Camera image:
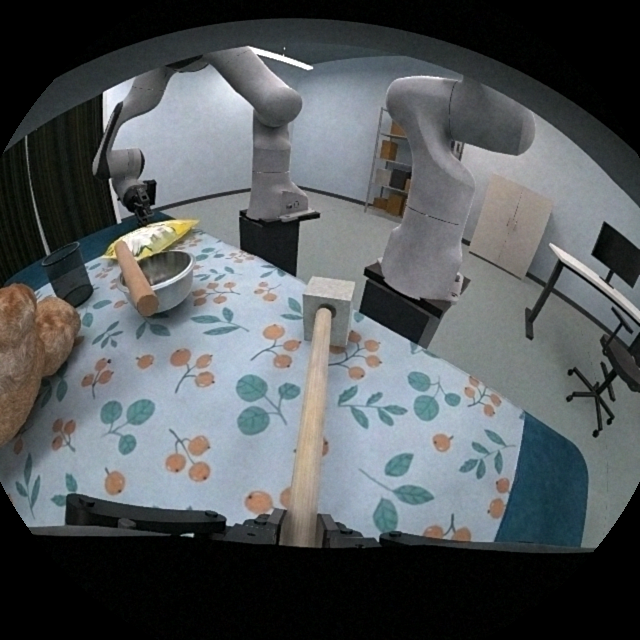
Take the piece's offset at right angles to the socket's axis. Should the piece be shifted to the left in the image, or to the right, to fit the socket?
It should be shifted to the right.

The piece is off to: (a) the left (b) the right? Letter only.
a

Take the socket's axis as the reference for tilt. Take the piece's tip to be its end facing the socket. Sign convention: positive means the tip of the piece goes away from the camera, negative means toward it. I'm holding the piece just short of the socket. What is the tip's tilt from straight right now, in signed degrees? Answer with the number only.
6

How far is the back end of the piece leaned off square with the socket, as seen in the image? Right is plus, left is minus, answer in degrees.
8°

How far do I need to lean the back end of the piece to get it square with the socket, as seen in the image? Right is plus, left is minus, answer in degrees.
-8°
